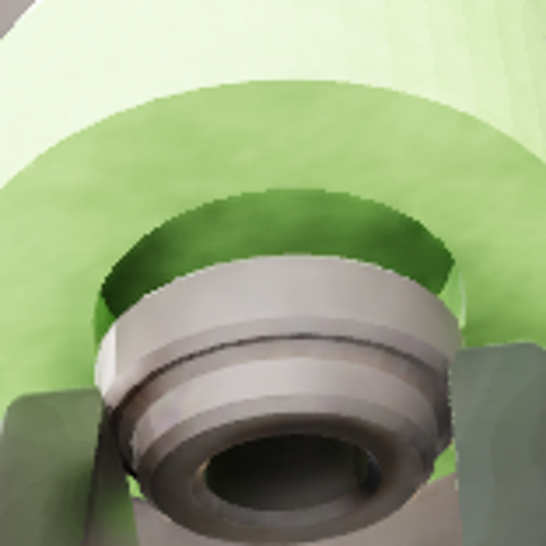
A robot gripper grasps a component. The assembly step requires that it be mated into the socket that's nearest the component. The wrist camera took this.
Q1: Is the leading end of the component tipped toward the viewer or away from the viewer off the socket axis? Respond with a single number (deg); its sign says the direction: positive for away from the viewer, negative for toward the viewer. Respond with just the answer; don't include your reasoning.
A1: -7.9

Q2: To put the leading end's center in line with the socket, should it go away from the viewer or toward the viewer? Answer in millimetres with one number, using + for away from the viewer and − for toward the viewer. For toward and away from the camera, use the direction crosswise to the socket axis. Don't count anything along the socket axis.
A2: -0.5
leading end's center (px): (280,354)
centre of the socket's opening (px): (280,322)
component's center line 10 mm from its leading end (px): (287,482)
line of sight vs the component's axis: 57.8°
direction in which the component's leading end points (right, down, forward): [-0.07, -0.86, 0.50]
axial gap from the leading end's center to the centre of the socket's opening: 2.4 mm
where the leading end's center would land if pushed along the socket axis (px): (278,327)
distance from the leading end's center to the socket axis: 0.5 mm
